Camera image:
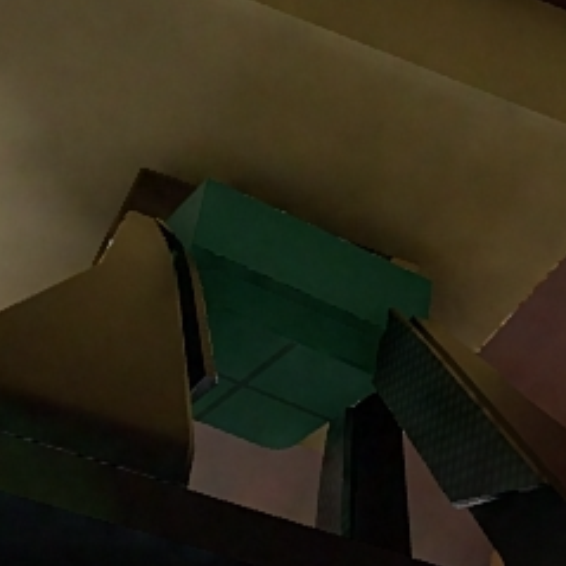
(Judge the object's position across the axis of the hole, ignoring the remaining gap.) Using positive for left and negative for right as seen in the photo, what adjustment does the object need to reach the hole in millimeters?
+3.2 mm

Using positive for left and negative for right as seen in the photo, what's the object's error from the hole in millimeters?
-3.2 mm

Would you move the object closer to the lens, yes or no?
No

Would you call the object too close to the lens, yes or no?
Yes

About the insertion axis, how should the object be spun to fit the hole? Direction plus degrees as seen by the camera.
CCW 9°

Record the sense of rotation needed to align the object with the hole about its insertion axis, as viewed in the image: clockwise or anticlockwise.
anticlockwise

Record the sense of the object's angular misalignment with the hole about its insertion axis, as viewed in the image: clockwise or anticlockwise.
clockwise

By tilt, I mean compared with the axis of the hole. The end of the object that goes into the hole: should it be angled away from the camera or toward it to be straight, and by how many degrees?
Away from the camera, 5°

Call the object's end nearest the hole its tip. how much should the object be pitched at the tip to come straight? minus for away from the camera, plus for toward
-5°

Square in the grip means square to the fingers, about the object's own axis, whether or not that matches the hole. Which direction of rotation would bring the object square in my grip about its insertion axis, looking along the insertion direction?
Counterclockwise
